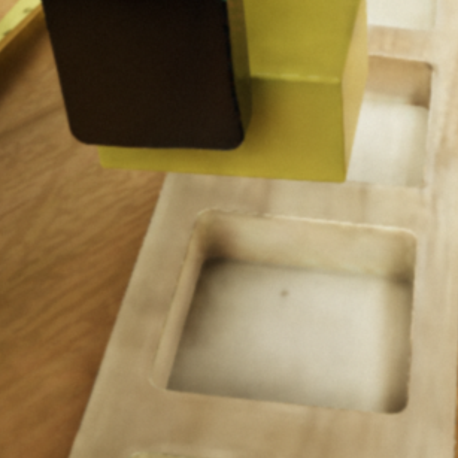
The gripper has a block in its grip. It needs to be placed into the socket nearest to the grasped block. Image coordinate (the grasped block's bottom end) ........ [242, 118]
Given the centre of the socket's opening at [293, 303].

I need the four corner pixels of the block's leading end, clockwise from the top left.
[153, 60], [368, 72], [346, 185], [99, 170]
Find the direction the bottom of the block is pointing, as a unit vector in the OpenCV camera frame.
[-0.01, 0.80, 0.59]
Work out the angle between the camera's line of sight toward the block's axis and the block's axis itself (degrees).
57°
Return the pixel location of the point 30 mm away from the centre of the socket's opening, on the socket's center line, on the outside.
[298, 160]
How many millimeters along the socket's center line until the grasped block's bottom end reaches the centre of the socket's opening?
36.1 mm
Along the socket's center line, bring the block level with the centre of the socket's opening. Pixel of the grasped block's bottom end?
[244, 295]
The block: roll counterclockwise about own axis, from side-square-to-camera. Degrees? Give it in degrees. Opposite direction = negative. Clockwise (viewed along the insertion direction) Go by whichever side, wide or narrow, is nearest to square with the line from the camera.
-13
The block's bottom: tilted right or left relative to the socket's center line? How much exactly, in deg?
right, 3°
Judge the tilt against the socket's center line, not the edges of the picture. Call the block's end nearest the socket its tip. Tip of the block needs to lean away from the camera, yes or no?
Yes
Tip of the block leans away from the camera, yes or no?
No
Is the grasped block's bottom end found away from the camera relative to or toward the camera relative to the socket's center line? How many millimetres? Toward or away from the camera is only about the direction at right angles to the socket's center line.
away, 1.7 mm
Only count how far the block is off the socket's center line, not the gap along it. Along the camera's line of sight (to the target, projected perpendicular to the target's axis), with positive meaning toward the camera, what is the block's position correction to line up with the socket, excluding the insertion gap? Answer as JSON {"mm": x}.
{"mm": 1.7}
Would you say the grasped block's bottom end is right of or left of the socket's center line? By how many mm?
left, 7.9 mm
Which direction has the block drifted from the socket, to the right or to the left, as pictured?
It has drifted to the left.
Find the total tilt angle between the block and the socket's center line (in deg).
6°
